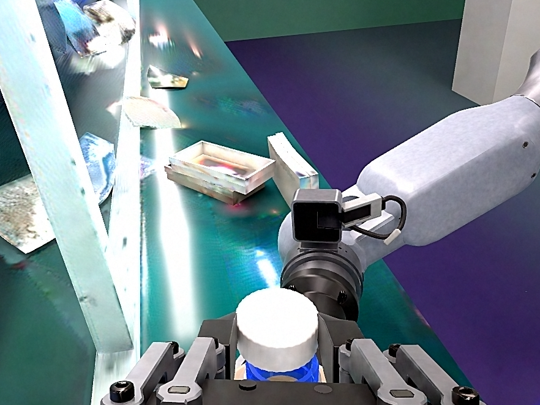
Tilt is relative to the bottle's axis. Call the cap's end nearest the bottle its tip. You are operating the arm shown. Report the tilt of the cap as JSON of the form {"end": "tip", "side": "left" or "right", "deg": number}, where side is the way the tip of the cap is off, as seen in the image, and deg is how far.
{"end": "tip", "side": "left", "deg": 1.6}
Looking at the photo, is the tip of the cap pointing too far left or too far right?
It's pointing too far left.
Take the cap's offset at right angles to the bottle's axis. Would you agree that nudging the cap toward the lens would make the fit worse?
No
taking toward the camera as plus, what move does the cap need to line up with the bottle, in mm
+8.7 mm
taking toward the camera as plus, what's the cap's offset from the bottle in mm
-8.7 mm
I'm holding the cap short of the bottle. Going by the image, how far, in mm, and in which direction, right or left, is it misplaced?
2.2 mm, left
